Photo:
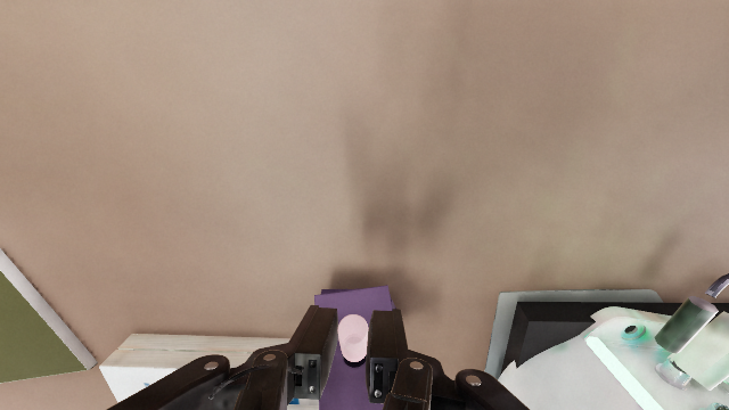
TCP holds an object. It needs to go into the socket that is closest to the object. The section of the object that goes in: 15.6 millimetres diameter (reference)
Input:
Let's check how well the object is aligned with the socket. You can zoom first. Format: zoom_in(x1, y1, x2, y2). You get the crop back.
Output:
zoom_in(290, 290, 410, 410)
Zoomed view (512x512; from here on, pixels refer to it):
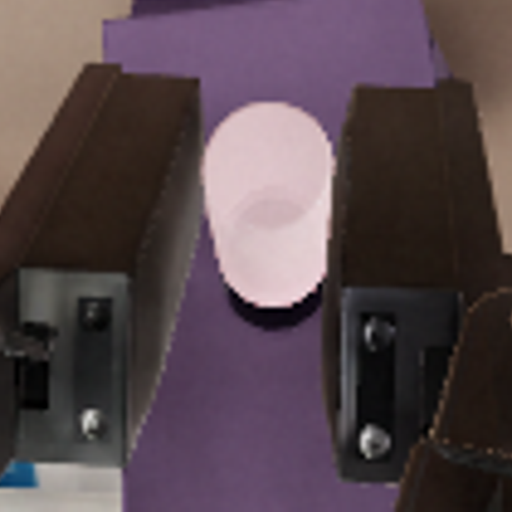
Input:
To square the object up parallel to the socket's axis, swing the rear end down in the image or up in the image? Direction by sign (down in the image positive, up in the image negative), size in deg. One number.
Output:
-1
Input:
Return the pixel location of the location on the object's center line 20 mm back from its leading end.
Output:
(270, 198)
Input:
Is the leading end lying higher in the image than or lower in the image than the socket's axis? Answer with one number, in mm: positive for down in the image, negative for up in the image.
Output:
2
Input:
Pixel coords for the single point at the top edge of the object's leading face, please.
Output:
(275, 186)
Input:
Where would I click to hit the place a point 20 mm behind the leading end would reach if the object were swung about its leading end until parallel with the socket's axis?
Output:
(271, 196)
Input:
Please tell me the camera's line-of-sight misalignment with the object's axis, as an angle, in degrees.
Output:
15
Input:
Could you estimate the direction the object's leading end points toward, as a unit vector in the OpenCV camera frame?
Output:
[0.00, 0.65, 0.76]
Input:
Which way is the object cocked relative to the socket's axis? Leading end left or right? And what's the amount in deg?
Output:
0°
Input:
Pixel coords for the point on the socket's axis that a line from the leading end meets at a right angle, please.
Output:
(273, 225)
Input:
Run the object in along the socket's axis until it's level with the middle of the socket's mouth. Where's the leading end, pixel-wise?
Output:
(276, 287)
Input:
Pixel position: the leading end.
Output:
(274, 245)
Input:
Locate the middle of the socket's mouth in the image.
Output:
(275, 269)
